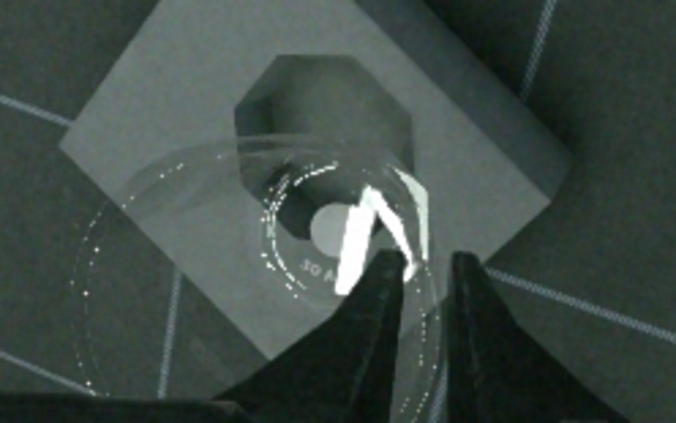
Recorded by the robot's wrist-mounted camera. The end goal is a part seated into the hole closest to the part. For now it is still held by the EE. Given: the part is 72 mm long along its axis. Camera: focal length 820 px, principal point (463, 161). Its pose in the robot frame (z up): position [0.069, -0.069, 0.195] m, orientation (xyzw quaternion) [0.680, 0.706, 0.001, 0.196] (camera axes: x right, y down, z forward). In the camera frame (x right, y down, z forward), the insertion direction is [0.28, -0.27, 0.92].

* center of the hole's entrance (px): (322, 151)
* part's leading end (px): (344, 224)
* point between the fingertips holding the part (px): (429, 241)
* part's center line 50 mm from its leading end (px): (288, 285)
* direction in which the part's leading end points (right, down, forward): [0.07, -0.16, 0.98]
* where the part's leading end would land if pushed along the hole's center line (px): (362, 209)

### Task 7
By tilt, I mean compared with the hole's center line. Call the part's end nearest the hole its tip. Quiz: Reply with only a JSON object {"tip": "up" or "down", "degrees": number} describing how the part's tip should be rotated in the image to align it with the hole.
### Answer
{"tip": "up", "degrees": 7}

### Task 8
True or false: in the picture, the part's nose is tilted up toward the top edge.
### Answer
False

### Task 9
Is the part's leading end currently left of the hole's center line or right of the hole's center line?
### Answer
right

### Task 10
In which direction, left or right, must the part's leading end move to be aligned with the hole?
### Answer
left

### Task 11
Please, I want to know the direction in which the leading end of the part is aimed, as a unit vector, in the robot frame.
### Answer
[0.12, -0.20, -0.97]

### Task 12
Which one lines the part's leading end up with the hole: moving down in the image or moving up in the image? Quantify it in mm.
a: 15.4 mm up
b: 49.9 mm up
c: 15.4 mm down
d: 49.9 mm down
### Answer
a

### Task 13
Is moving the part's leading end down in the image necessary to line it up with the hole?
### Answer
no

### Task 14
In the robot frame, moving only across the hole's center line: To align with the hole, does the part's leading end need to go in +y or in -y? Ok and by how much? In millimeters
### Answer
-y, 10.8 mm

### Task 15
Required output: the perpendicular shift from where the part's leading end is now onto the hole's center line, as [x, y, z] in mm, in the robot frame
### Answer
[-15.4, -10.8, 0.0]

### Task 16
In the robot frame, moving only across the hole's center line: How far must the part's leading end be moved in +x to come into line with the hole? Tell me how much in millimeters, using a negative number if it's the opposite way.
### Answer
-15.4

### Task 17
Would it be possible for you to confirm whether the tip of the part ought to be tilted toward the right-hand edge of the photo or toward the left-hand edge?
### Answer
It ought to be tilted toward the right-hand edge.

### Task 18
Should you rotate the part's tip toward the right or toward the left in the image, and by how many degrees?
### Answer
Toward the right, 12°
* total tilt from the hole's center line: 14 deg
